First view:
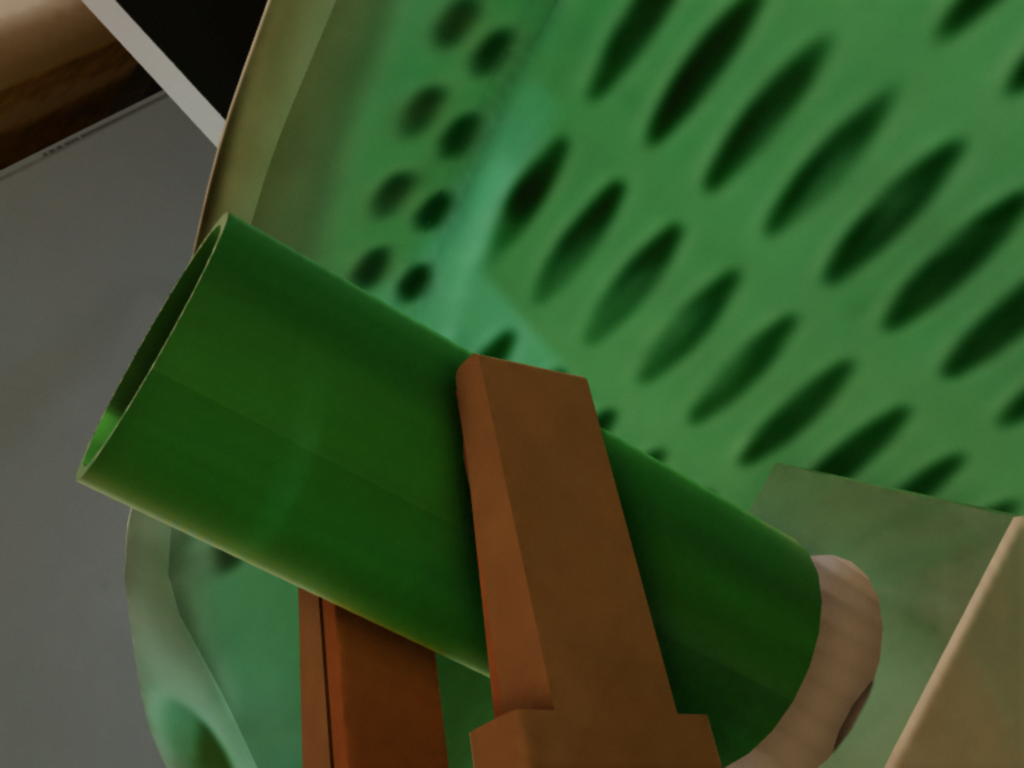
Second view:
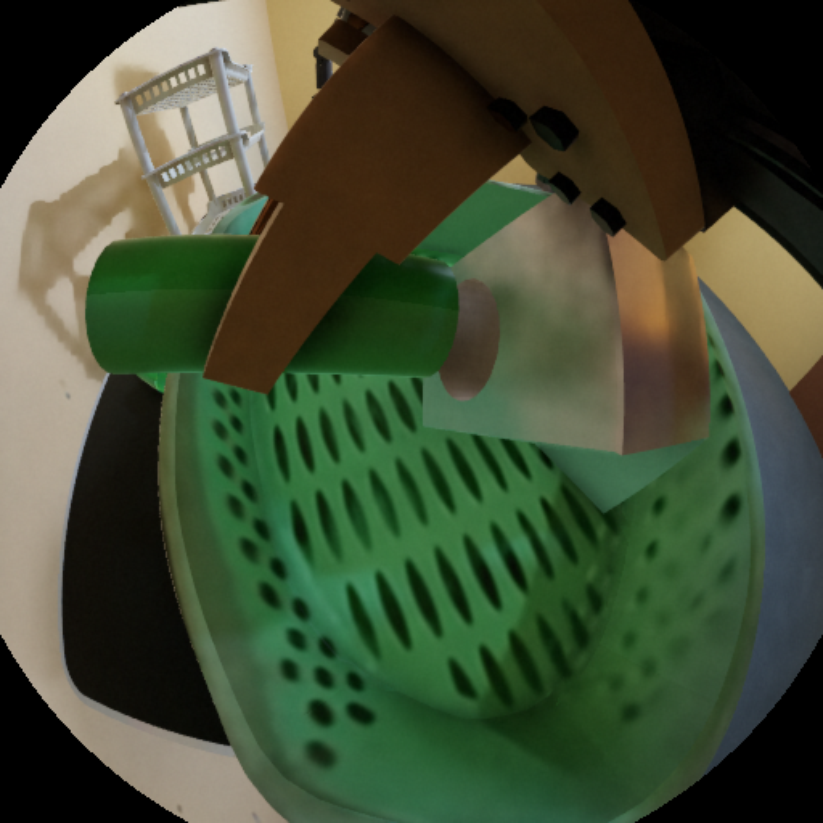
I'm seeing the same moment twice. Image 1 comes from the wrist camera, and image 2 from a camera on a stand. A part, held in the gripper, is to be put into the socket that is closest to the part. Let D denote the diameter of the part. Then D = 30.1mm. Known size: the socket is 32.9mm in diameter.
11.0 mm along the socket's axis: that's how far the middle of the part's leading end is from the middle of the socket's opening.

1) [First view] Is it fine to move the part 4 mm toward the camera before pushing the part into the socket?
No. That move goes the wrong way. Swing the part's back end 3° up in the image, pivoting on its leading end. Shift the part 4 mm away from the camera. Then slide it straight in.
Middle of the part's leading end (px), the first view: x=730, y=648
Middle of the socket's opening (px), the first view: x=779, y=671
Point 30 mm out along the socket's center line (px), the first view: x=597, y=560
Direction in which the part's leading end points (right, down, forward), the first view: [0.82, 0.47, 0.33]
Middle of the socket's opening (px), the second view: x=462, y=339
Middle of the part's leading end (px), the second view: x=426, y=318
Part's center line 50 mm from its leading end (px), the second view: x=218, y=303
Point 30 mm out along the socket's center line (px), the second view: x=350, y=328
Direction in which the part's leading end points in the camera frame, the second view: [0.91, 0.00, 0.41]
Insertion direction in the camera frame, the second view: [0.93, 0.00, 0.36]
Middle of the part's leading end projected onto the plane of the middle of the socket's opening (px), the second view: x=464, y=323
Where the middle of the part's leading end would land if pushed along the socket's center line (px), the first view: x=795, y=687
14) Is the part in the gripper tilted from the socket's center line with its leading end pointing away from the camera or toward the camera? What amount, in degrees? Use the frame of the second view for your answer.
Away, 3°
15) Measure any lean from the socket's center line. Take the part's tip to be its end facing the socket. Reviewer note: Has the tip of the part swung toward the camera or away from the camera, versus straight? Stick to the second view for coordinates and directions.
The tip has swung 3° away from the camera.
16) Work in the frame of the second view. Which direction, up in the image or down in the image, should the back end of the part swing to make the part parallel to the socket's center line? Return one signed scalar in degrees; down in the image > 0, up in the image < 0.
1
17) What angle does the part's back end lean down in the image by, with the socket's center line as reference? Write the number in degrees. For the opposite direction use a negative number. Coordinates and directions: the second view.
-1
